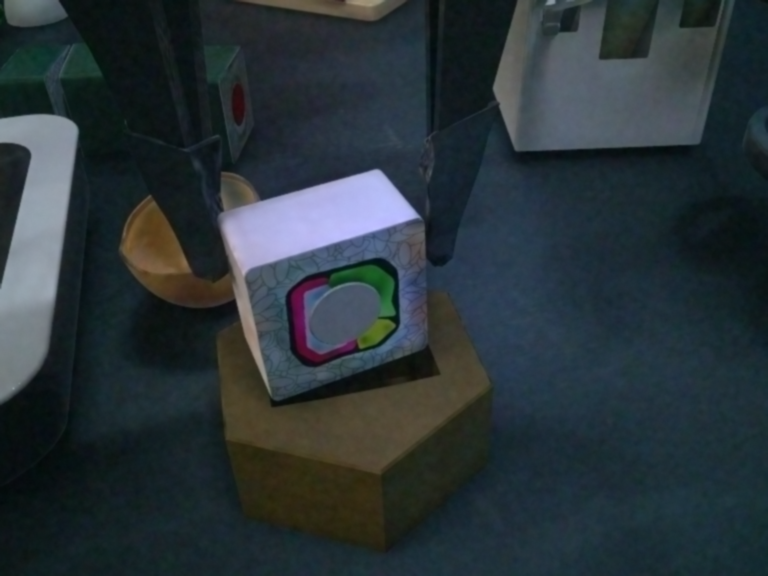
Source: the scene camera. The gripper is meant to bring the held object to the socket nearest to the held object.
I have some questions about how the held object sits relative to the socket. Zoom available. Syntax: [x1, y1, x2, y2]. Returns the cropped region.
[130, 110, 490, 470]
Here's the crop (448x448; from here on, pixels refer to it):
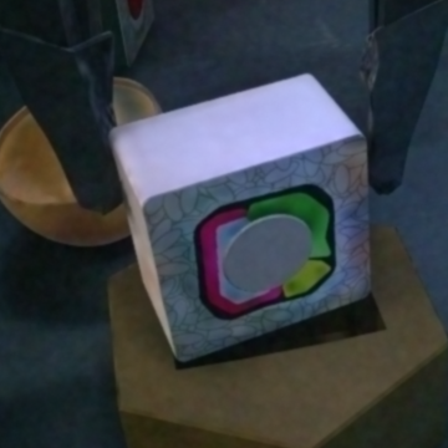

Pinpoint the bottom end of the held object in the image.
(256, 291)

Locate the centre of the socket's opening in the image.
(271, 307)

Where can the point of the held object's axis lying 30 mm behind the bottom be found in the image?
(238, 162)

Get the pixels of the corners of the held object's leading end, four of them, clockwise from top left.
(144, 287), (324, 228), (370, 296), (177, 364)

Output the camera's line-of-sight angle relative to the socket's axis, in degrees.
46 degrees

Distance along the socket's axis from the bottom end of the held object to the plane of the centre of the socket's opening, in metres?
0.0043 m

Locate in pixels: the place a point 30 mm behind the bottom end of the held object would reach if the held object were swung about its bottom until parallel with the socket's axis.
(242, 158)

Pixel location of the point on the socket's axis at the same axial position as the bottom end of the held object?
(269, 290)

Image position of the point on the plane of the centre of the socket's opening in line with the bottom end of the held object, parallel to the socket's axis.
(257, 308)

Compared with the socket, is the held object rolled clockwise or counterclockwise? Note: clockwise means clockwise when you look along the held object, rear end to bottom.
counterclockwise

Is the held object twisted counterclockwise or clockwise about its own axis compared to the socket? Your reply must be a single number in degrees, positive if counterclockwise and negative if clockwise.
10

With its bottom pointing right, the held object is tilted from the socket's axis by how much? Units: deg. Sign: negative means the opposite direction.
1

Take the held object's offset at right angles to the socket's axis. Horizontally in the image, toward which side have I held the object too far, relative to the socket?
The left.

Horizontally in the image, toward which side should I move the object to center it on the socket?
The right.

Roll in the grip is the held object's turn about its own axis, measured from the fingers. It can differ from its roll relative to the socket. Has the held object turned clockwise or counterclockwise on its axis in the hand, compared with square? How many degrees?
counterclockwise, 21 degrees
